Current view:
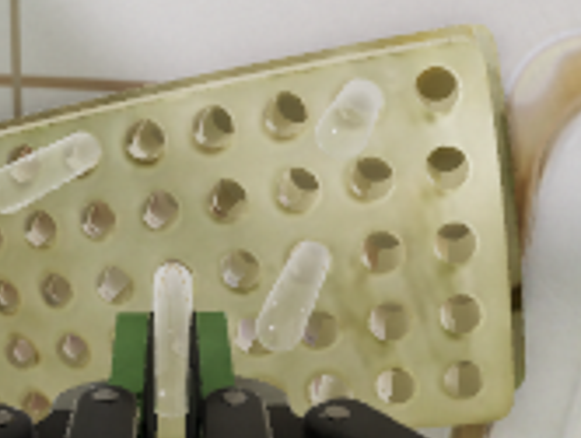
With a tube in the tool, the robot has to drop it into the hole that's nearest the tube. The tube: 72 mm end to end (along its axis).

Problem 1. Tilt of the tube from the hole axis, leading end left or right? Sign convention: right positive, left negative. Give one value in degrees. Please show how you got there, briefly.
Leading end at [172, 280]
50 mm back along its center line: [171, 358]
If it were straight, that would be at [108, 353]
The difference has a component of 60.2 px right
At about 3.9 px/mm, that's 60.2 / 3.9 = 15.4 mm
Its rear end leans asin(15.4 / 50) = 18° that way, so its leading end points left
Answer: -18

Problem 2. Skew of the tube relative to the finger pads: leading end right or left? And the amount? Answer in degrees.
0°

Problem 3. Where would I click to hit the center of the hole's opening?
[174, 277]

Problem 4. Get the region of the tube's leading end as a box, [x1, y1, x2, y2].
[154, 262, 191, 297]

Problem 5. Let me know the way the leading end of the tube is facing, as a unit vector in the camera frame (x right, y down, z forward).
[0.03, -0.34, 0.94]

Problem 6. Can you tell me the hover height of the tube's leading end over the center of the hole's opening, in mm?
2.7

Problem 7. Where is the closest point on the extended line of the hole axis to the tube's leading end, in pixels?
[171, 280]

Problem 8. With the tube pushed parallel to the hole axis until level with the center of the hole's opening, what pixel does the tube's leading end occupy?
[175, 277]
